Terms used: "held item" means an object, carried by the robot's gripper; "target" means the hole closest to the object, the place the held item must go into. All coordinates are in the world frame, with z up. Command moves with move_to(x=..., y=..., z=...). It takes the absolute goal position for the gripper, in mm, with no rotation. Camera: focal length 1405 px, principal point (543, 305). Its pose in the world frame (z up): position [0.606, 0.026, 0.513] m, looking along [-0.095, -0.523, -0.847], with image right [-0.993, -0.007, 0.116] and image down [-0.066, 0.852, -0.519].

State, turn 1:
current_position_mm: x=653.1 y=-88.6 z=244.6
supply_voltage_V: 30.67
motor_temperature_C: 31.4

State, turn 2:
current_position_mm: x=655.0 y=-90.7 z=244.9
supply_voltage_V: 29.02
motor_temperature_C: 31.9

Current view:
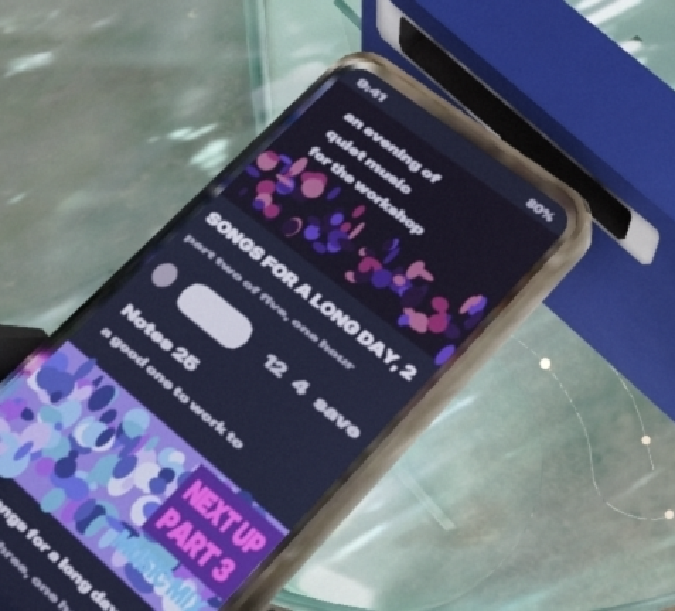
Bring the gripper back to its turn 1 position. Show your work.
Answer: Now at x=655.0 y=-90.7 z=244.9
Move by x=-1.9 y=2.1 z=-0.3
x: 655.0 - 1.9 = 653.1
y: -90.7 + 2.1 = -88.6
z: 244.9 - 0.3 = 244.6
Answer: move_to(x=653.1, y=-88.6, z=244.6)

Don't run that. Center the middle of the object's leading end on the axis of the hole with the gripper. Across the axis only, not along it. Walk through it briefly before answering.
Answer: Now at x=655.0 y=-90.7 z=244.9
Move by x=-2.4 y=2.3 z=0.5
x: 655.0 - 2.4 = 652.6
y: -90.7 + 2.3 = -88.4
z: 244.9 + 0.5 = 245.4
Answer: move_to(x=652.6, y=-88.4, z=245.4)

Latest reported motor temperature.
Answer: 31.9 C
